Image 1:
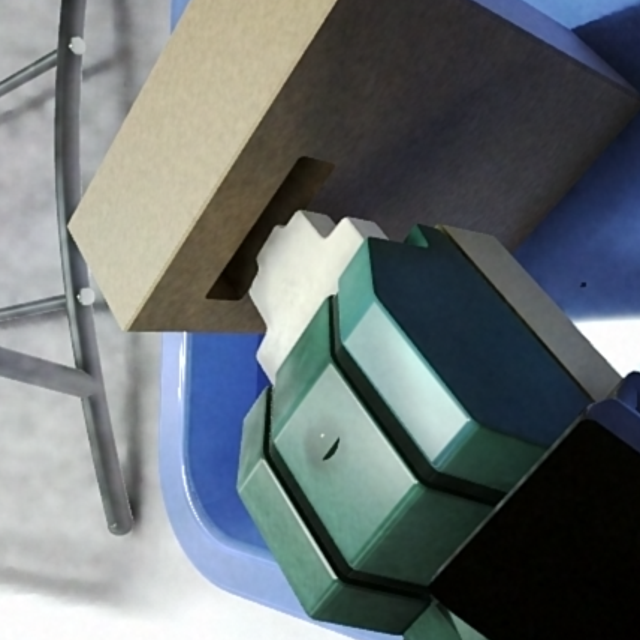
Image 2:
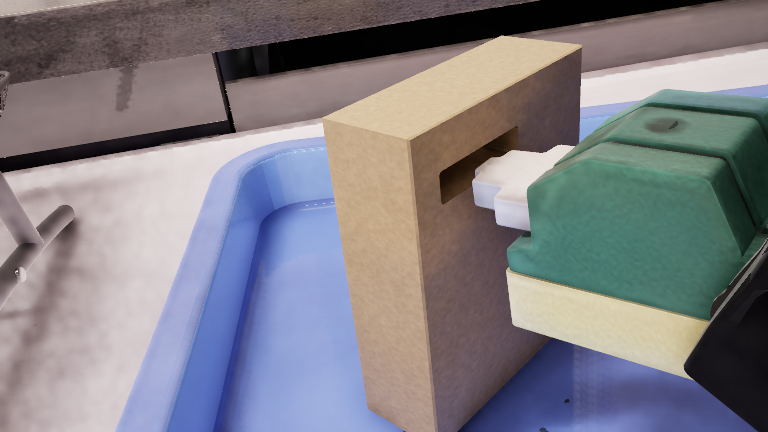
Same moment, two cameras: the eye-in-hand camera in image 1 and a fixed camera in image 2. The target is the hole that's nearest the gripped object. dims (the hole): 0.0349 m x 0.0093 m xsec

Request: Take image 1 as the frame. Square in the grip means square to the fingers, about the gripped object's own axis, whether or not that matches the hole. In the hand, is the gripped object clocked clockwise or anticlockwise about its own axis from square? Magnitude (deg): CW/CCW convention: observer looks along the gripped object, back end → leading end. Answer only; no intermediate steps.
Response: 0.3° anticlockwise

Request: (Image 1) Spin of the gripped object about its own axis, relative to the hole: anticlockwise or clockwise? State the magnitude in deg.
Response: 1.5° anticlockwise

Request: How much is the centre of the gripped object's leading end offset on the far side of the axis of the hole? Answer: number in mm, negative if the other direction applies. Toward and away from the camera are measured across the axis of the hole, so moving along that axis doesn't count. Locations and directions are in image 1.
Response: +2.9

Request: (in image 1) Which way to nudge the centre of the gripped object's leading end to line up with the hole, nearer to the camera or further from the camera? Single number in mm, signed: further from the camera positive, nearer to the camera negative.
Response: -2.9

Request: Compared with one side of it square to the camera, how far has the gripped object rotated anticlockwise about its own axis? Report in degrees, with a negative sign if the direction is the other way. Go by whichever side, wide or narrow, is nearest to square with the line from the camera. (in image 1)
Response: +34.1

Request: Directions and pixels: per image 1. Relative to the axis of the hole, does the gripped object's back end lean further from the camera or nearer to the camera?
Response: nearer
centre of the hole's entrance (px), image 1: [268, 233]
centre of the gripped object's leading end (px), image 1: [280, 243]
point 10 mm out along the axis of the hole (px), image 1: [294, 271]
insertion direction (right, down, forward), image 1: [-0.52, -0.72, 0.46]
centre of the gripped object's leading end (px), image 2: [483, 175]
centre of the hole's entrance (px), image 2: [481, 163]
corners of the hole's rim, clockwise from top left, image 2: [438, 172], [518, 124], [518, 155], [441, 205]
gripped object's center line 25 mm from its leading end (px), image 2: [571, 189]
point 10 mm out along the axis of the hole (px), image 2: [513, 171]
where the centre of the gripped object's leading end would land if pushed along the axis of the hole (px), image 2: [479, 174]
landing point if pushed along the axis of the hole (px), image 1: [276, 238]

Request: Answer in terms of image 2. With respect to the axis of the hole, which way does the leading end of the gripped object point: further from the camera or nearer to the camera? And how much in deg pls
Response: 0.5° nearer

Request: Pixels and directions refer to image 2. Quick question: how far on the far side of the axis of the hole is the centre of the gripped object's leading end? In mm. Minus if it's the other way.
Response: +0.7

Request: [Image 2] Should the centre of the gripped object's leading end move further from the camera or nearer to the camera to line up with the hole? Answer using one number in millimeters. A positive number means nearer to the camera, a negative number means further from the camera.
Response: +0.7
